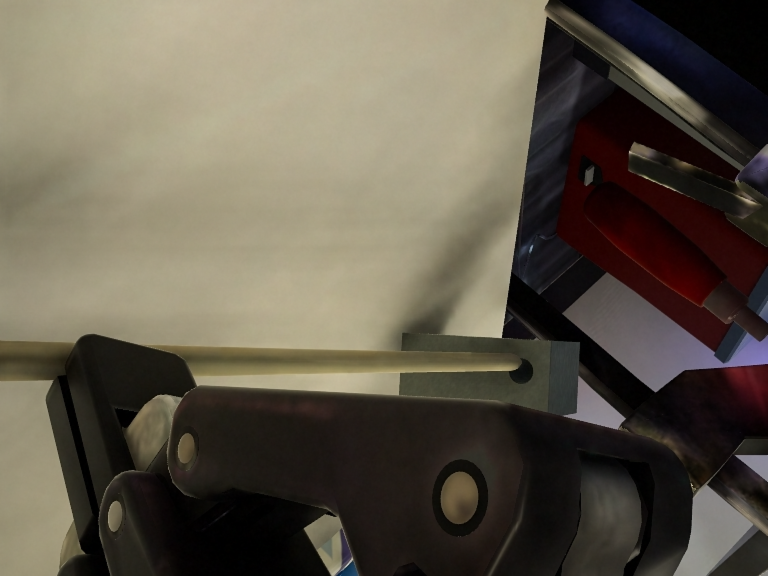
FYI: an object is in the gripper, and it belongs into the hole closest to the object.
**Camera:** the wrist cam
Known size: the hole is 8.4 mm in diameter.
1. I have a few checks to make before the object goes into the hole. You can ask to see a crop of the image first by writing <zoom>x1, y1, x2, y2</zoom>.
<zoom>470, 310, 570, 410</zoom>
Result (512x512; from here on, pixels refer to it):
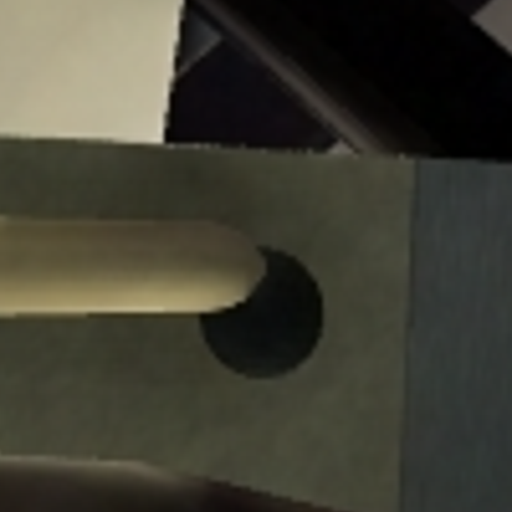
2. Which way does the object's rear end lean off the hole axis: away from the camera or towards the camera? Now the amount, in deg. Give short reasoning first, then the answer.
Leading end at (252, 266)
20 mm back along its center line: (99, 266)
If it were straight, that would be at (139, 267)
The difference has a component of 41.4 px away from the camera
At about 15.41 px/mm, that's 41.4 / 15.41 = 2.7 mm
Its rear end leans asin(2.7 / 20) = 8° that way, so its leading end points towards the camera
So: Away, 8°
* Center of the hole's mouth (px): (261, 312)
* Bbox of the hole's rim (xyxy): [198, 246, 324, 379]
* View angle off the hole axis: 20°
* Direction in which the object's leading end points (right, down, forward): [0.59, 0.07, 0.80]
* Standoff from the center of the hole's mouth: 0.7 mm
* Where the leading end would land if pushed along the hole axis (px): (256, 266)
